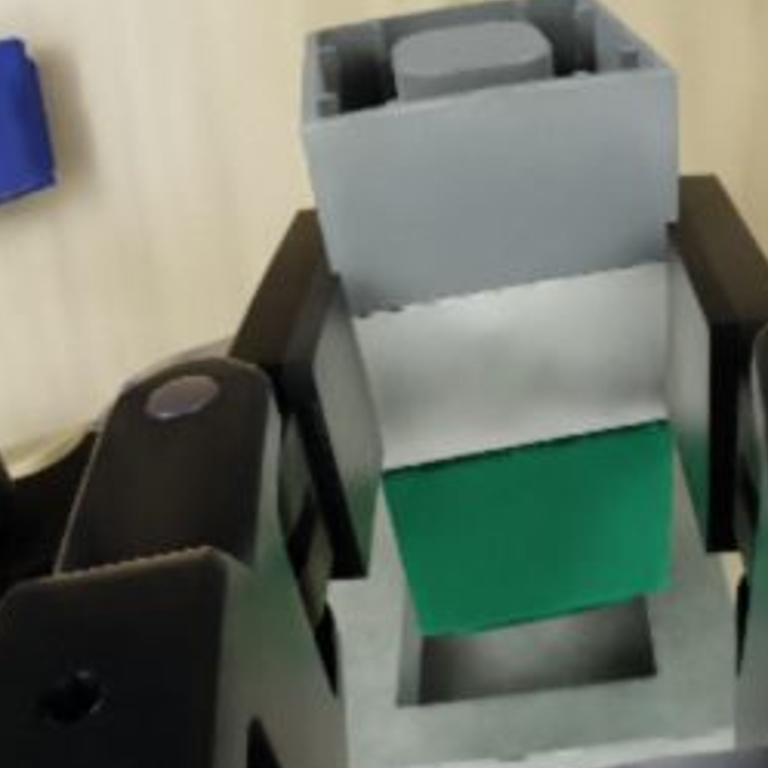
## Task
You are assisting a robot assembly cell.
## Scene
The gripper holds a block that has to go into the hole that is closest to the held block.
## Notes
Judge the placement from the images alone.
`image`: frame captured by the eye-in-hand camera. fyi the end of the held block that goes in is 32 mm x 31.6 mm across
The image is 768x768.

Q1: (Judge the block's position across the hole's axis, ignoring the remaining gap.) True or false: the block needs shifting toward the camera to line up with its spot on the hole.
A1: True
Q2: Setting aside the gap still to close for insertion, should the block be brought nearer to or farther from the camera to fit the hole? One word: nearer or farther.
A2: nearer
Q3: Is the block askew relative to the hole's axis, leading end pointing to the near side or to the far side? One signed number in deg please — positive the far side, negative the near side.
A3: +1.0
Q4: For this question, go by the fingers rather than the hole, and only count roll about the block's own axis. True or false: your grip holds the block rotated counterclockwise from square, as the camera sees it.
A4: True
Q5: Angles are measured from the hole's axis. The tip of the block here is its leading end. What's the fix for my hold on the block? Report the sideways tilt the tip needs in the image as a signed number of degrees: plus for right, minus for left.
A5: 5.2°
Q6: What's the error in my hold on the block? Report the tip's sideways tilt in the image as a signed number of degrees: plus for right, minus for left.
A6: -5.2°
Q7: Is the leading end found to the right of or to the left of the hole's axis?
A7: right
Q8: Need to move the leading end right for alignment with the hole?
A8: no
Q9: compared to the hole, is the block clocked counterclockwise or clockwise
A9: counterclockwise
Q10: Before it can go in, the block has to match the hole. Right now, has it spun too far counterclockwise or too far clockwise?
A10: counterclockwise
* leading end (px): [527, 549]
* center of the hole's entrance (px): [522, 592]
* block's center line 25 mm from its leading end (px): [511, 408]
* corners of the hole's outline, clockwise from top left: [408, 523], [631, 489], [661, 675], [395, 708]
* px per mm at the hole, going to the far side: 5.2
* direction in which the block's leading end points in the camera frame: [0.11, 0.71, 0.70]
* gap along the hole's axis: 0.69 cm
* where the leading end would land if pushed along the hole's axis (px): [535, 581]
